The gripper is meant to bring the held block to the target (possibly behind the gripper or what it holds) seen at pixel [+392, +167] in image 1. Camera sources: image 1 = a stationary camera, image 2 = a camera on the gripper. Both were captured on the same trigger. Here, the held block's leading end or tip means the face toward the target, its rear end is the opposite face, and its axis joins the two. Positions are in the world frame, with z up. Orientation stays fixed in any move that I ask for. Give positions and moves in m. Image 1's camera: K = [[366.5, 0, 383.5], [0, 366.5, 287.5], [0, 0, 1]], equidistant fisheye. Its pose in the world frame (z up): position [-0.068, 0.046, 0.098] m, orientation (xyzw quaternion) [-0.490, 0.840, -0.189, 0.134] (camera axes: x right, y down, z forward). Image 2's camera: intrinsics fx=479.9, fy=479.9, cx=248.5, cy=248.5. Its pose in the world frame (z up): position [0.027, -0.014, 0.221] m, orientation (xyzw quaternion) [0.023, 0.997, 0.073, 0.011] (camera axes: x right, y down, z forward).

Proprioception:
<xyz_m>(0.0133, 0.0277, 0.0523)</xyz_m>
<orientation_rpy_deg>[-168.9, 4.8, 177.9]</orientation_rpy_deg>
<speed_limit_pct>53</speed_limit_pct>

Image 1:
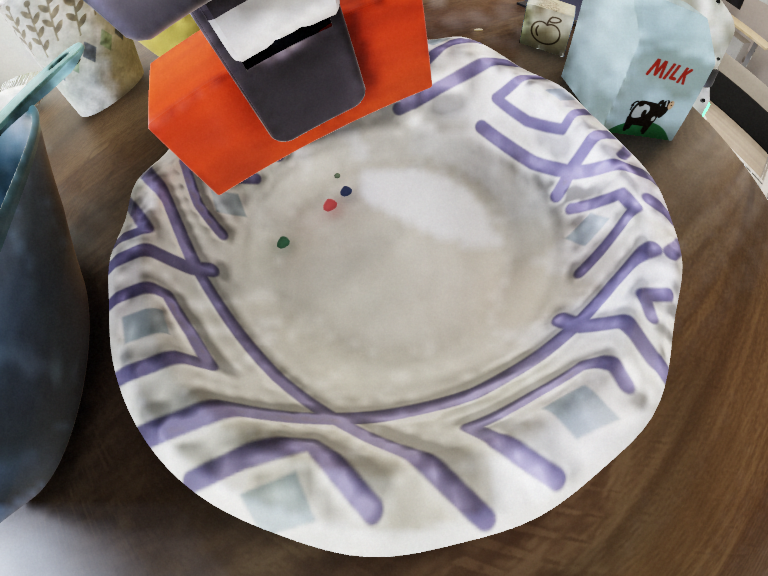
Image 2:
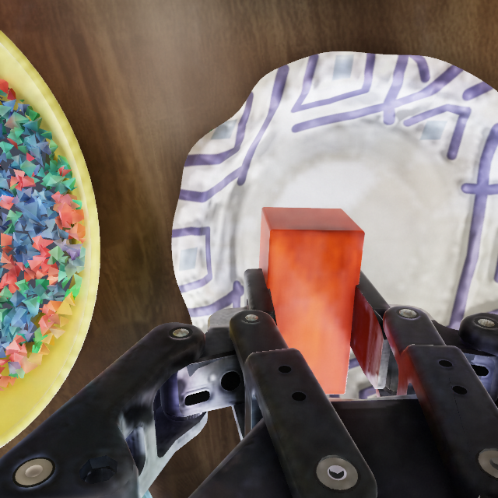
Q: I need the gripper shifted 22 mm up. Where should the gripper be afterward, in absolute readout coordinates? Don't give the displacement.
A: (0.0133, 0.0277, 0.0743)
